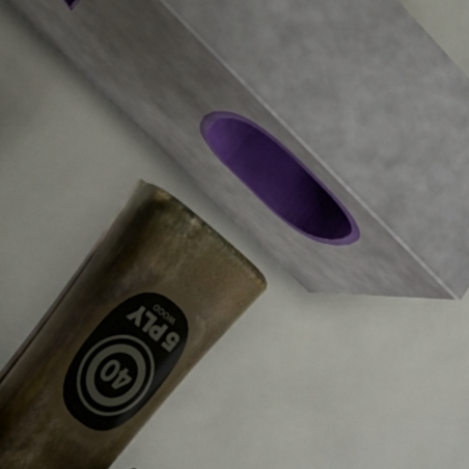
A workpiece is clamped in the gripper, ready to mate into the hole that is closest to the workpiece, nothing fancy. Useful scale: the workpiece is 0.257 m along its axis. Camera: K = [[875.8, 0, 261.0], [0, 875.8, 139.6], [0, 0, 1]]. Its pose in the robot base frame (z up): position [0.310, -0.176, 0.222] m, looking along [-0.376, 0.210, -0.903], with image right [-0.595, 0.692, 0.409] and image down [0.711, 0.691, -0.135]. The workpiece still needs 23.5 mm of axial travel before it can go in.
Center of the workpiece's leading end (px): (204, 230)
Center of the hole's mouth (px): (277, 181)
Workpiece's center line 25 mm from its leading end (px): (122, 329)
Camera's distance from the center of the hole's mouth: 19.8 cm
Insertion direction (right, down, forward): [0.59, -0.71, 0.38]
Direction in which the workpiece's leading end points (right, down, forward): [0.62, -0.74, 0.28]
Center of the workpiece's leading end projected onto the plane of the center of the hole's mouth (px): (273, 147)
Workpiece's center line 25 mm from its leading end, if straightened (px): (123, 329)
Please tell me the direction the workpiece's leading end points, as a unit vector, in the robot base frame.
[-0.99, -0.02, 0.10]
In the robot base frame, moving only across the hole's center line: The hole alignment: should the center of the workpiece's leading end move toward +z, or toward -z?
-z
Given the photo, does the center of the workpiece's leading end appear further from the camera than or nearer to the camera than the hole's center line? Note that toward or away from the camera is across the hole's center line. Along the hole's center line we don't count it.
Nearer
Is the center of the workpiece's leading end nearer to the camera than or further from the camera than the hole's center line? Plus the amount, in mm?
14.3 mm nearer
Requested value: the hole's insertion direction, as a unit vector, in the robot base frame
[-1.00, 0.00, 0.00]
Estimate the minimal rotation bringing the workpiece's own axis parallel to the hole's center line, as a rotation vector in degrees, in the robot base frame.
[0, -6, -1]
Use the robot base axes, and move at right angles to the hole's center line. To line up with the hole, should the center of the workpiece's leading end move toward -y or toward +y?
+y
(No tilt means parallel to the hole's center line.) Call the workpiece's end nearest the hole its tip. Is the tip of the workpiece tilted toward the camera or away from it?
toward
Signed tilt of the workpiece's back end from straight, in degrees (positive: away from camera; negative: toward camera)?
+6°
